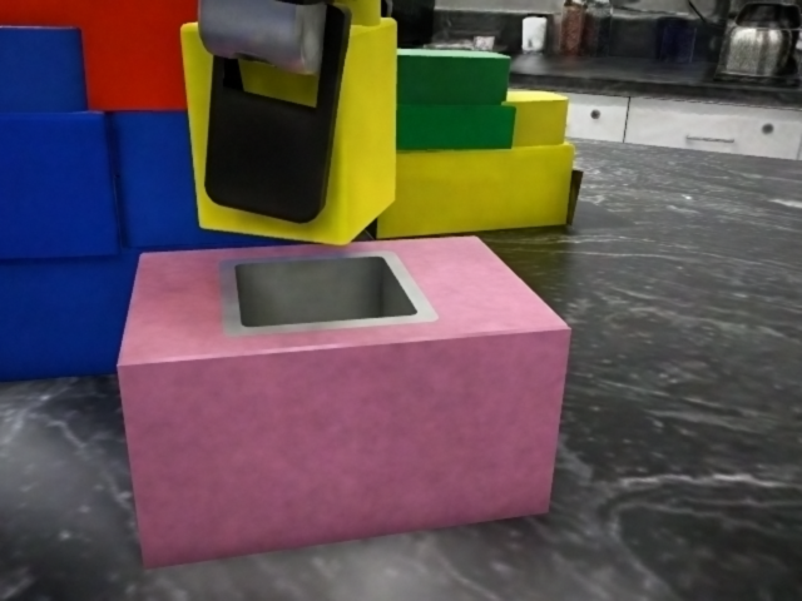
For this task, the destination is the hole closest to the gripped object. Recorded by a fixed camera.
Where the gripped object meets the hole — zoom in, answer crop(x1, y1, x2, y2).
crop(90, 70, 450, 430)
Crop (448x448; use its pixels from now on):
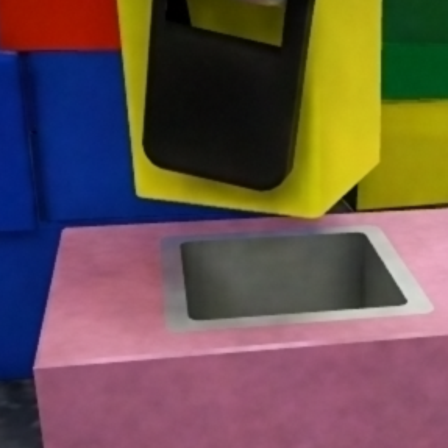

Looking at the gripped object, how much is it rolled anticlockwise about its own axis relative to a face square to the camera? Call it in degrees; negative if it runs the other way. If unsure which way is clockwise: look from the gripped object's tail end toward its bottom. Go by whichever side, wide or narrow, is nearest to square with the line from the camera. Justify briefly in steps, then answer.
Across its bottom, its midline runs from [180, 168] to [353, 187]
Square to the camera, that would run from [168, 180] to [357, 175]
So it's rolled about 25° clockwise
=> -25

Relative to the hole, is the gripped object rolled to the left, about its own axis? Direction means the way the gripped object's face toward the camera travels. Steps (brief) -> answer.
Across its bottom, its midline runs from [180, 168] to [353, 187]
Matched to the hole, that would run from [168, 183] to [356, 172]
So it's rolled about 31° to the left
=> Yes

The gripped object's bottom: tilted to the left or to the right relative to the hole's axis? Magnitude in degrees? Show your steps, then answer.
Bottom at [264, 177]
20 mm back along its center line: [259, 58]
If it were straight, that would be at [261, 57]
The difference has a component of 2.2 px to the left
At about 6.3 px/mm, that's 2.2 / 6.3 = 0.3 mm
Its tail end leans asin(0.3 / 20) = 1° that way, so its bottom points to the right
=> Right, 1°

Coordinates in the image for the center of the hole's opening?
[286, 271]

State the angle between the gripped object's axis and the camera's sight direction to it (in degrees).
72°

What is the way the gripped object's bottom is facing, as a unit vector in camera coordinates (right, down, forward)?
[-0.01, 0.91, 0.42]

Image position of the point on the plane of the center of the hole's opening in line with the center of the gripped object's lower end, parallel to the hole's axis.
[266, 271]
